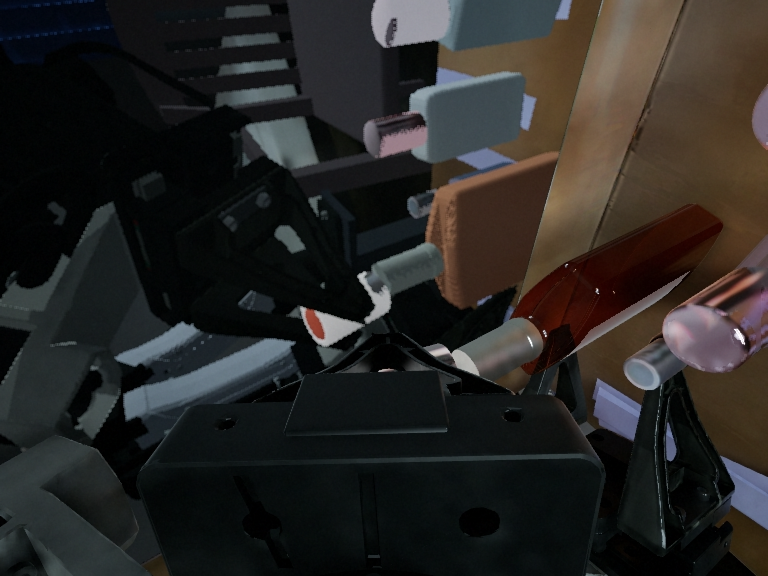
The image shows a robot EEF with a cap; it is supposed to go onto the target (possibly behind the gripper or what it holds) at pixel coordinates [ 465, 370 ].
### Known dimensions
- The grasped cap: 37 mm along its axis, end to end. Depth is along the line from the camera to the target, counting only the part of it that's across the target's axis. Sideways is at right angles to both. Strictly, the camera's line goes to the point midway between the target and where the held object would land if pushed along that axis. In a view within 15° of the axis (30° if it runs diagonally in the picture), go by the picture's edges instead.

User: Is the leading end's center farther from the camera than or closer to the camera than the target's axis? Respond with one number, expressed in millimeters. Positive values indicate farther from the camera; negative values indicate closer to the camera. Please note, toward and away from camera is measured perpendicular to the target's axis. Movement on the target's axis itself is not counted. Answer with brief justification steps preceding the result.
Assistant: Leading end at (446, 370), target at (465, 370)
Gap along the axis ≈ 5.6 mm
Pushed straight on, it lands at (457, 364)
Its miss has a component of 4.4 px farther from the camera
Scale that way ≈ 1.14 px/mm
Offset = 4.4 / 1.14 = 3.9 mm
Answer: 3.9

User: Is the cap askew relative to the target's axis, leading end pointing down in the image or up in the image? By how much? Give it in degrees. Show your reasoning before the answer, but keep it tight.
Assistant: Leading end at (446, 370)
10 mm back along its center line: (423, 377)
If it were straight, that would be at (426, 381)
The difference has a component of 4.7 px up in the image
At about 2.6 px/mm, that's 4.7 / 2.6 = 1.8 mm
Its tail end leans asin(1.8 / 10) = 10° that way, so its leading end points down in the image
Answer: down, 10°

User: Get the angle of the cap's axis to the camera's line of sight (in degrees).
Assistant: 67°
